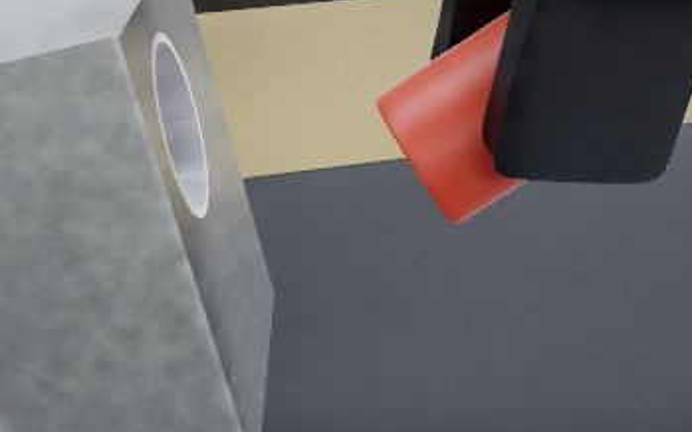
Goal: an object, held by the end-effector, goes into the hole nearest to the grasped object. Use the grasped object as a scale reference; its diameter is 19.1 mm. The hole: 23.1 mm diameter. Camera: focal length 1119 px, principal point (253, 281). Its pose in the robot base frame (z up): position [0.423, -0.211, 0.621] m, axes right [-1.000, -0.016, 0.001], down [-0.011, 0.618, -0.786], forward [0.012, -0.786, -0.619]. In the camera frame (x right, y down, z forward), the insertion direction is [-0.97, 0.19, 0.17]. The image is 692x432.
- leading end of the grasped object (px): (414, 162)
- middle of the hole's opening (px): (182, 126)
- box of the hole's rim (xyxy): [155, 42, 206, 208]
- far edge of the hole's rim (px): (198, 125)
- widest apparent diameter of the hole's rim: 171 px
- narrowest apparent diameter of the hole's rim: 35 px
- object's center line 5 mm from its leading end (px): (448, 141)
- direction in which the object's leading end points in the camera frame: [-0.82, 0.52, 0.23]
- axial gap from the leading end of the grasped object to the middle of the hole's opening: 29.9 mm
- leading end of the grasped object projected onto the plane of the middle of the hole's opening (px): (189, 210)
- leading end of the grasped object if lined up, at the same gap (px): (398, 77)
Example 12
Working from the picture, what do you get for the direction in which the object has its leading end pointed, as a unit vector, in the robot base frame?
[0.82, 0.16, -0.55]
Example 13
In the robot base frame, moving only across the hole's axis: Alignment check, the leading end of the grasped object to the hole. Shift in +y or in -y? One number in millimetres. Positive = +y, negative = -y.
-11.8
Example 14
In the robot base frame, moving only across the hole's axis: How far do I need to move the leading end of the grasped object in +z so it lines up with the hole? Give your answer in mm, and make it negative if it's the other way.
5.8
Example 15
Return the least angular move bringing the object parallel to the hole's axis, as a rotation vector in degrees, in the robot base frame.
[-2, -19, -9]
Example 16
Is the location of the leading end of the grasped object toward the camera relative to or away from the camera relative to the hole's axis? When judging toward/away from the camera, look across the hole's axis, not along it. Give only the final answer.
toward
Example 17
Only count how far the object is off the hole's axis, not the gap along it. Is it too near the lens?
Yes
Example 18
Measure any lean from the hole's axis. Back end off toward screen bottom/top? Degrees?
Toward screen top, 21°
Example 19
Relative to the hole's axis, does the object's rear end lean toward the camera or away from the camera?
toward
